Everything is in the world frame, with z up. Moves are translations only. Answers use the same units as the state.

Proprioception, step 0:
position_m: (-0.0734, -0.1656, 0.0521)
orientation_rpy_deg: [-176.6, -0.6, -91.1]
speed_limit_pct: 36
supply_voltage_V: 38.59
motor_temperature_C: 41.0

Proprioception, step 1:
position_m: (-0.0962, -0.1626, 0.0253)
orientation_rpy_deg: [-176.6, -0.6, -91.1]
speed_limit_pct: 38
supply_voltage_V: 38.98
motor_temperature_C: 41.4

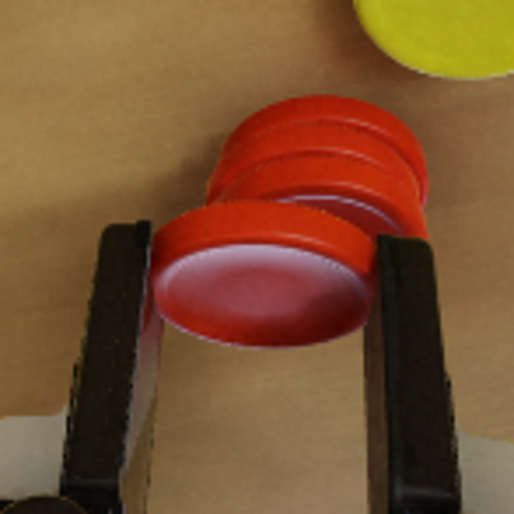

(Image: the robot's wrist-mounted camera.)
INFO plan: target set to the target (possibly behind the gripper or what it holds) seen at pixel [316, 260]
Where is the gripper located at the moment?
(-0.0962, -0.1626, 0.0253)
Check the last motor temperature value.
41.4 C
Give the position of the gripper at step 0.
(-0.0734, -0.1656, 0.0521)
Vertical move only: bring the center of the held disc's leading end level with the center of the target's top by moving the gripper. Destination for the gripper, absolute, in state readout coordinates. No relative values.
(-0.0962, -0.1626, 0.0186)
